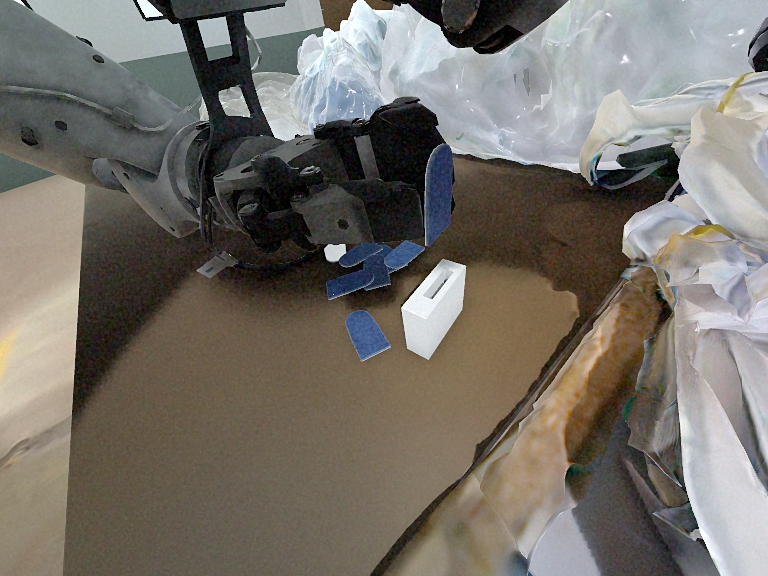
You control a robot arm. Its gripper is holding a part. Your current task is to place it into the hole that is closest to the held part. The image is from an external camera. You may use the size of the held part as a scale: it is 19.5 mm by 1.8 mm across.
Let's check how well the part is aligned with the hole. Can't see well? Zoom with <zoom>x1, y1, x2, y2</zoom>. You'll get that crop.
<zoom>330, 150, 550, 370</zoom>
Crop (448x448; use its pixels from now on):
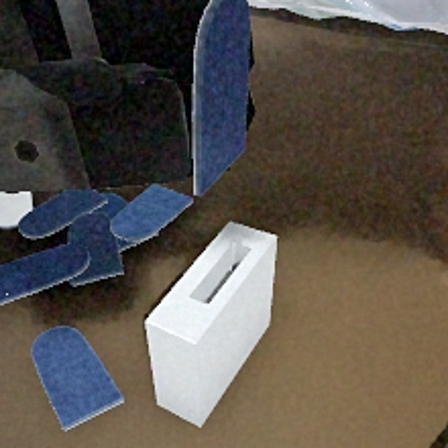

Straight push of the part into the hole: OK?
Yes. It's lined up and straight, so slide it straight in.
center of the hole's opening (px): (221,271)
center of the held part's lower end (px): (220,172)
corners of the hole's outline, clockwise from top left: (233,242), (252,248), (208,305), (188,297)
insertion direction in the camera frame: [0.14, 0.71, 0.69]
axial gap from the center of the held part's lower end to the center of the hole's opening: 30.3 mm
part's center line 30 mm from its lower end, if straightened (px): (219,31)
